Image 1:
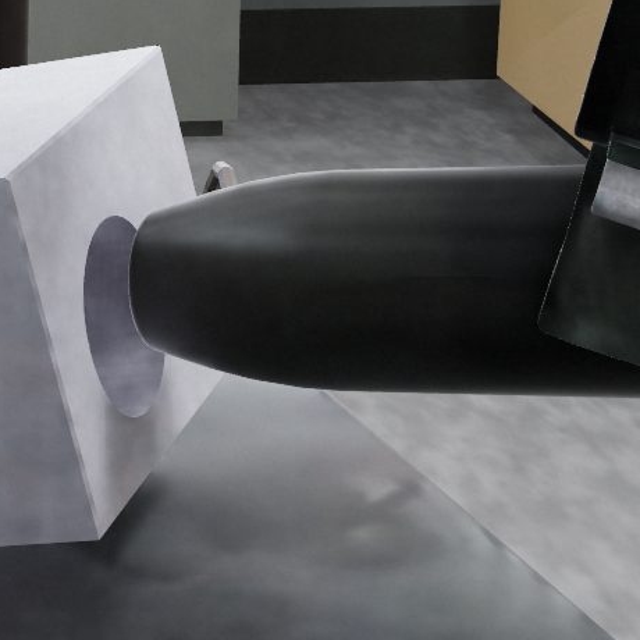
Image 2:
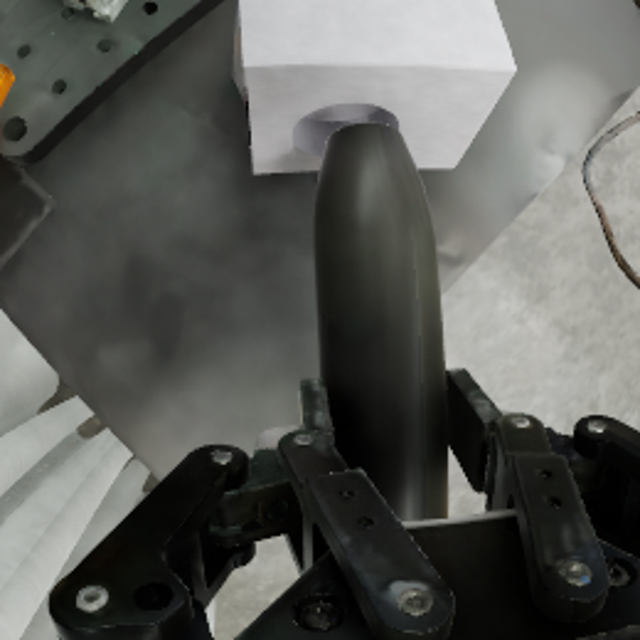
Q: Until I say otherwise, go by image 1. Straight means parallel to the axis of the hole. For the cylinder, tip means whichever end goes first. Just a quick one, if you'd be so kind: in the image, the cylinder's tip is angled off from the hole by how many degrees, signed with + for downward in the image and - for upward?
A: -6°
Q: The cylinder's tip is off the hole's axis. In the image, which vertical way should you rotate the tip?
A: Down
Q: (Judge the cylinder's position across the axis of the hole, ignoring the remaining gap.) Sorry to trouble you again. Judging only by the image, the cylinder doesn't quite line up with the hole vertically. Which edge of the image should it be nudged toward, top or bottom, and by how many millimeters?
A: Bottom, 6.1 mm
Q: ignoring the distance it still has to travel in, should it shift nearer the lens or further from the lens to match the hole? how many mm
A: nearer the lens, 3.1 mm
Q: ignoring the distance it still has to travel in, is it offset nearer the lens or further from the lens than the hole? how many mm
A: further from the lens, 3.1 mm
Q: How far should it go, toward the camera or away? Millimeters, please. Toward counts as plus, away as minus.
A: +3.1 mm
